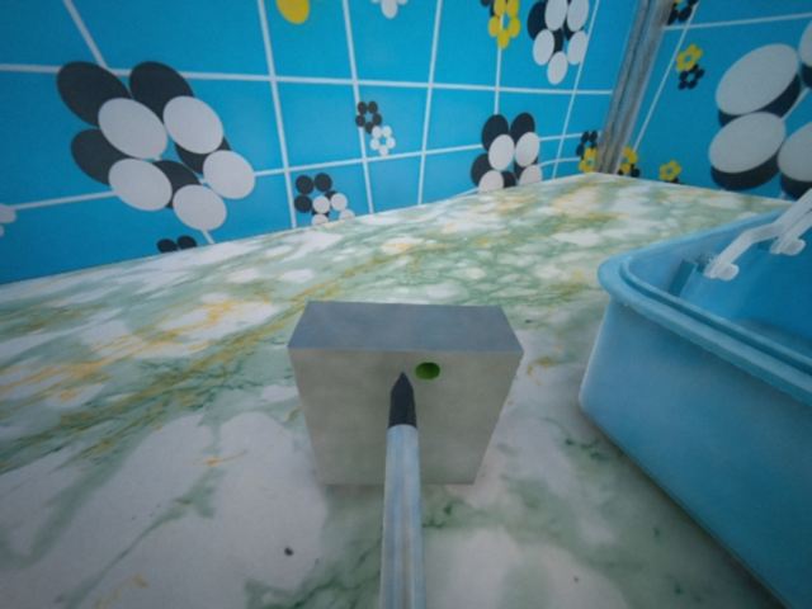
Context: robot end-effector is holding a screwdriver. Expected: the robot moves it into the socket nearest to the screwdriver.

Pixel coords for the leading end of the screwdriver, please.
(402, 373)

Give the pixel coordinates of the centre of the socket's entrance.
(427, 371)

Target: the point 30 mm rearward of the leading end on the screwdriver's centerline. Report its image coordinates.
(402, 525)

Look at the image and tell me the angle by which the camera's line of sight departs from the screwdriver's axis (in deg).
49 degrees

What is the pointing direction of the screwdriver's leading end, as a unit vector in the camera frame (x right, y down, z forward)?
[-0.01, -0.58, 0.82]

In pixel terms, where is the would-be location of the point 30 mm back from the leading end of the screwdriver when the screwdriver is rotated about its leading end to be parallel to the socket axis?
(404, 523)

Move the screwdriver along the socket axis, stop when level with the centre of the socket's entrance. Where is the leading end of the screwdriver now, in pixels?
(402, 355)

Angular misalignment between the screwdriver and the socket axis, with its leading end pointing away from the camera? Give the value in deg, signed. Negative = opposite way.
-1

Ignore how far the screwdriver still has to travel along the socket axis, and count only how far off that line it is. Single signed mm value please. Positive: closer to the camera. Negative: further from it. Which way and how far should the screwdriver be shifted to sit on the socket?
-6.4

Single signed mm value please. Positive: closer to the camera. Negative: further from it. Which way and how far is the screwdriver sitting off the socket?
6.4
